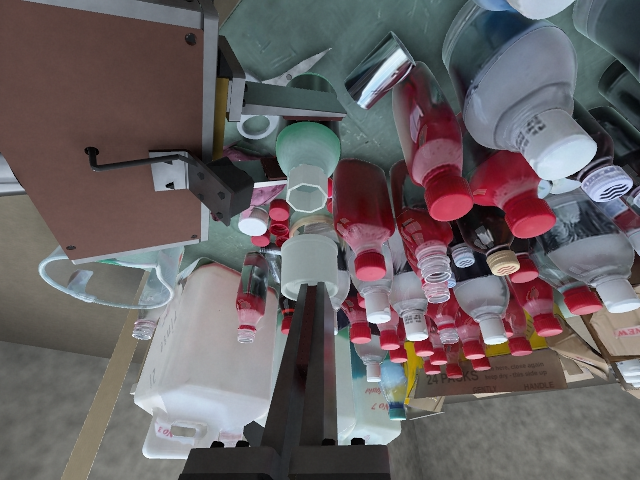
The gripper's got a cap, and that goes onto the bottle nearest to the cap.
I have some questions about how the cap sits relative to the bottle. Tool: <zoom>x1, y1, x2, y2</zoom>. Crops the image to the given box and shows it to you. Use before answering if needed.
<zoom>220, 150, 370, 300</zoom>
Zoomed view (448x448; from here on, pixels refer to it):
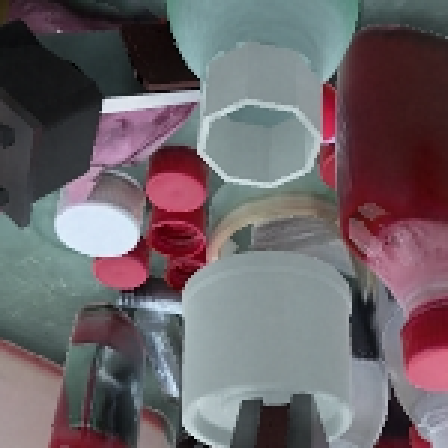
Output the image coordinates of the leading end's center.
(267, 292)
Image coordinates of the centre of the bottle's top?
(258, 145)
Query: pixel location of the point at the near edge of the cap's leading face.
(269, 244)
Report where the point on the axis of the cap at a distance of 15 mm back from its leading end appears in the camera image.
(267, 365)
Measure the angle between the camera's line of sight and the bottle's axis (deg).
45
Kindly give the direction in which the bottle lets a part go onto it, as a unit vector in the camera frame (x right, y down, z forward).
[0.00, -0.80, 0.60]
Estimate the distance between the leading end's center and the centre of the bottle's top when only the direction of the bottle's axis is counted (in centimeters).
3.23
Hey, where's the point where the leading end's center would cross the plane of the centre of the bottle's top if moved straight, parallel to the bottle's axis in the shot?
(269, 166)
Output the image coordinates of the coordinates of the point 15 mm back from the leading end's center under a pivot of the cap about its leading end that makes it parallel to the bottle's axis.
(265, 362)
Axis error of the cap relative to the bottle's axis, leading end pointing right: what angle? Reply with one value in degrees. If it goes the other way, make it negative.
-2
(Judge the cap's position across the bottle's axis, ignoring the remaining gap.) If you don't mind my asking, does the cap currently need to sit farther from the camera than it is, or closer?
closer
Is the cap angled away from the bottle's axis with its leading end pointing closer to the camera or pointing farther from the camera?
Closer
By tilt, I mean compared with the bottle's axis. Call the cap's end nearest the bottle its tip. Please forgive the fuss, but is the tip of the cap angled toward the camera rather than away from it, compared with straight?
Yes
